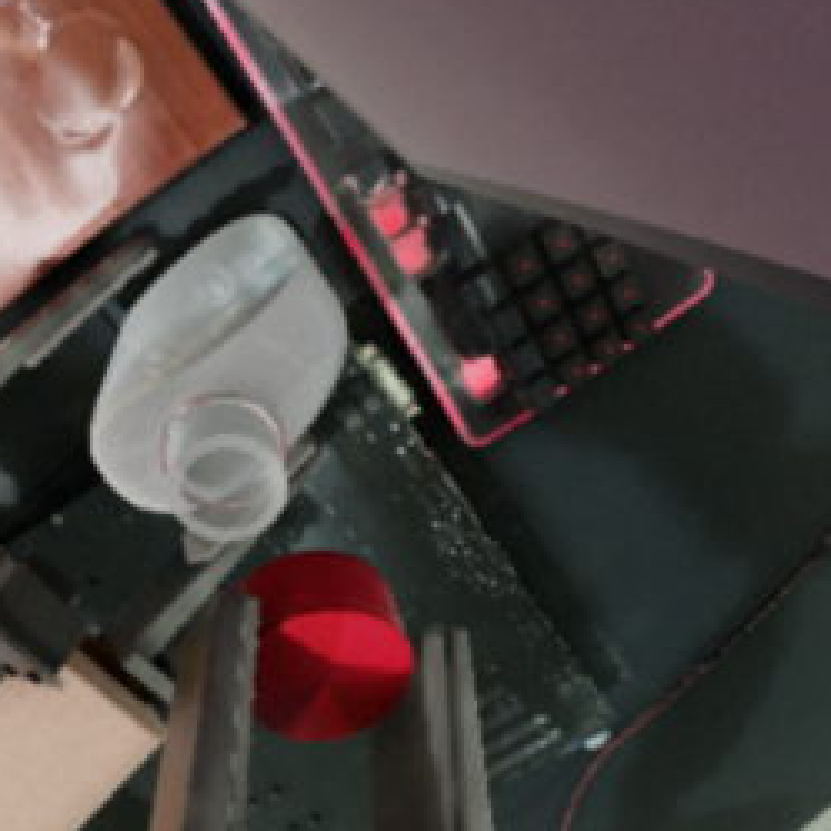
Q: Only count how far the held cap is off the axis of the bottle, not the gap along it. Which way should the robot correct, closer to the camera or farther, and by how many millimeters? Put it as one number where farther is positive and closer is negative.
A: -14.4 mm
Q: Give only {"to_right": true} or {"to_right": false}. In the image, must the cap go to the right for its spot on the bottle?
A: {"to_right": false}
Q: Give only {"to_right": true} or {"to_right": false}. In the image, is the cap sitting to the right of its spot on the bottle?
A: {"to_right": true}
